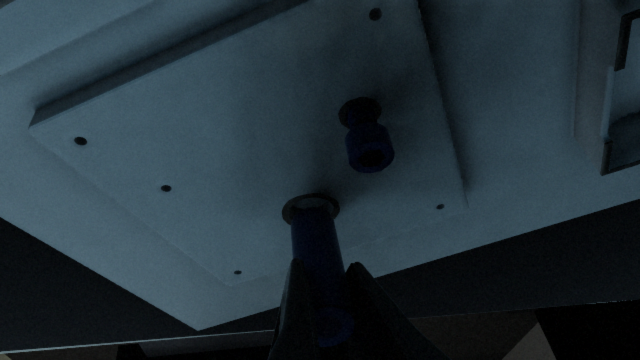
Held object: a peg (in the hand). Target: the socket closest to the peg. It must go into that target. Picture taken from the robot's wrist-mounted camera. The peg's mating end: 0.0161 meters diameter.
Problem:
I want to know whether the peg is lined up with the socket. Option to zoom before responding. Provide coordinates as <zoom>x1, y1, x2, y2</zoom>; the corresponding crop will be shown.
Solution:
<zoom>160, 70, 450, 360</zoom>
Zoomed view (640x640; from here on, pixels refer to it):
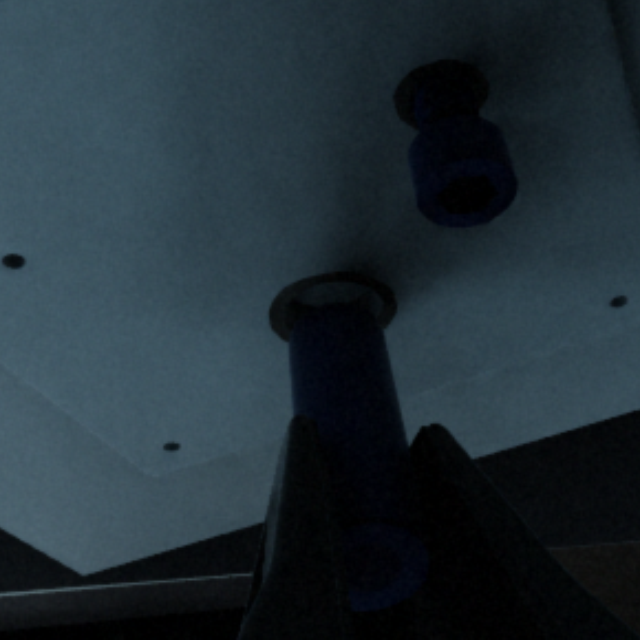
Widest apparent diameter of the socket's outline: 101 px
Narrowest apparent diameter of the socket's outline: 60 px
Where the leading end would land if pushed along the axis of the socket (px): [332, 313]
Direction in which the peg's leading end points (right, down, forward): [-0.10, -0.48, 0.87]
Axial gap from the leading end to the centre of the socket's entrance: 6 mm
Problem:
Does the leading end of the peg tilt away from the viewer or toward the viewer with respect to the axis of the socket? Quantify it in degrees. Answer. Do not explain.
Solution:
Away, 20 deg
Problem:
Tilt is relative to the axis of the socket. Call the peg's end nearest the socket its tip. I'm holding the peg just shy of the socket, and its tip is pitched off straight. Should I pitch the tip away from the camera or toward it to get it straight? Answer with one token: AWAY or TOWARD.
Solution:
TOWARD
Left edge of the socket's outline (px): [283, 319]
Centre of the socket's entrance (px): [333, 313]
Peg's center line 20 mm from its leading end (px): [347, 417]
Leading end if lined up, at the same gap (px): [337, 341]
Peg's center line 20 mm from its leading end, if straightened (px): [350, 448]
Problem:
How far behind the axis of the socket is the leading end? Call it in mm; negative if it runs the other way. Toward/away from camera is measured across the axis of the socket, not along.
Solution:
0
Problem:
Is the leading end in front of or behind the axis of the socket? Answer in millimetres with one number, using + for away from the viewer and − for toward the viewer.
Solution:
0
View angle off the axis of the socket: 53 deg
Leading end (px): [336, 341]
